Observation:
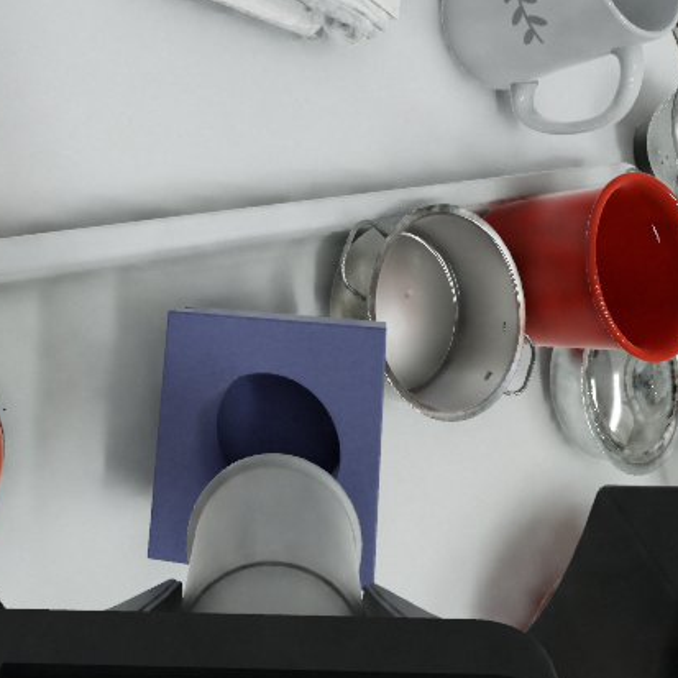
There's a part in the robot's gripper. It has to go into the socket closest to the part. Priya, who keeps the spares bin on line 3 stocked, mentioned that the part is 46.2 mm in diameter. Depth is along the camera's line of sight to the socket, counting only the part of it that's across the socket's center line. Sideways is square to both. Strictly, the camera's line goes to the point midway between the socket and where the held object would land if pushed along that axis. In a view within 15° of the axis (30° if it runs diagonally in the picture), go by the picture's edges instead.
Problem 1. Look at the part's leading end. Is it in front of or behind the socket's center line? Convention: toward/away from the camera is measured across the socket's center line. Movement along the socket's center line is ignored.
behind
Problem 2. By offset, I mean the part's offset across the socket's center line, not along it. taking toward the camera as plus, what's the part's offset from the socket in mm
-7.1 mm
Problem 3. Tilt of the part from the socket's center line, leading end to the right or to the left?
left
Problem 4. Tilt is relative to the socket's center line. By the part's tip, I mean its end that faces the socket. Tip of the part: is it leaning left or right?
Left.
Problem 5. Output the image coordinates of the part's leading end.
(274, 540)
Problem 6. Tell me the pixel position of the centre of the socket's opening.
(263, 451)
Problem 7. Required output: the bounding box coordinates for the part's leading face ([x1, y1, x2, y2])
[188, 452, 360, 629]
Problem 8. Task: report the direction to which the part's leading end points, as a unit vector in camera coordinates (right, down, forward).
[0.02, 0.05, 1.00]
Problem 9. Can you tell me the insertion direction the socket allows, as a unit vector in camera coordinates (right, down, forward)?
[0.17, 0.12, 0.98]
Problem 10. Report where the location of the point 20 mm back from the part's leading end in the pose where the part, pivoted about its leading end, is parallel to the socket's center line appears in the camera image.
(260, 570)
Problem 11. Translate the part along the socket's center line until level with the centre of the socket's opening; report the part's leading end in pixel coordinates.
(292, 497)
